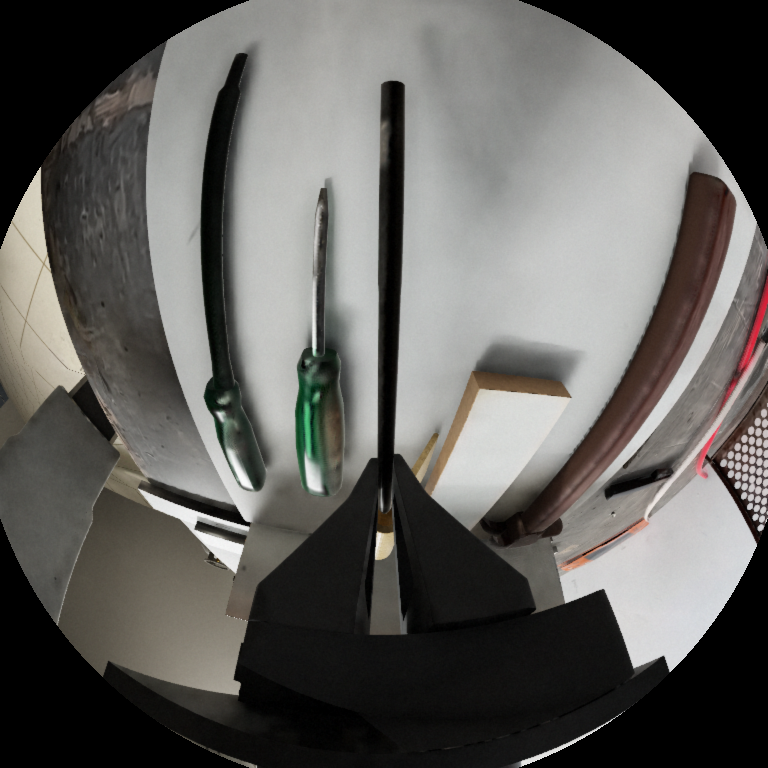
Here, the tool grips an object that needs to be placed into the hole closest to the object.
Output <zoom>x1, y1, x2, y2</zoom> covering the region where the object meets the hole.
<zoom>330, 440, 430, 540</zoom>
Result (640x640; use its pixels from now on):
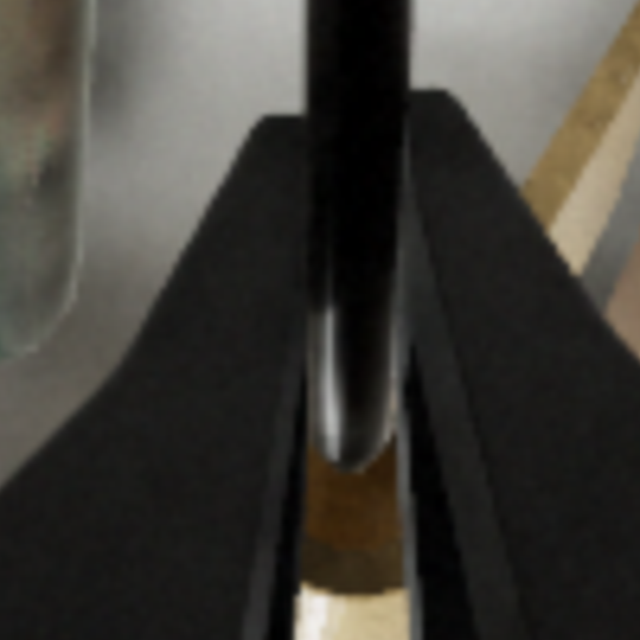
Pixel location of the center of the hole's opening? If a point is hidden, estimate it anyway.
(353, 493)
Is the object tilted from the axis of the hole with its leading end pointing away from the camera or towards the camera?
towards
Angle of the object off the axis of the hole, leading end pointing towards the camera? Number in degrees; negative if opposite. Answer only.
9
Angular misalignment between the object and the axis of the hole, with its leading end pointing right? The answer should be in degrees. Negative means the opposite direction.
7
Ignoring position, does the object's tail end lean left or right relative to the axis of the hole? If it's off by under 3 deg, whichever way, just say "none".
left
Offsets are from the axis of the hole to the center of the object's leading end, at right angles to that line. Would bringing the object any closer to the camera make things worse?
No
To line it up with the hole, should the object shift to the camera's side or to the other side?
the camera's side
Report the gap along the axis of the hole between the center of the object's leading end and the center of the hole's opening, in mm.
1.8
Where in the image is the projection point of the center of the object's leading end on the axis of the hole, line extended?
(355, 483)
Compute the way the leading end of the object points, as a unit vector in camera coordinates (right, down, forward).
[-0.01, 0.88, 0.47]
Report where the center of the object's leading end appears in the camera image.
(347, 465)
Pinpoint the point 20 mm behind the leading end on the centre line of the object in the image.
(351, 294)
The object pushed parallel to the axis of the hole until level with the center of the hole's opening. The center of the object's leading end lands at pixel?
(345, 475)
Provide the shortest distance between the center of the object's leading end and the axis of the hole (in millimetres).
1.6
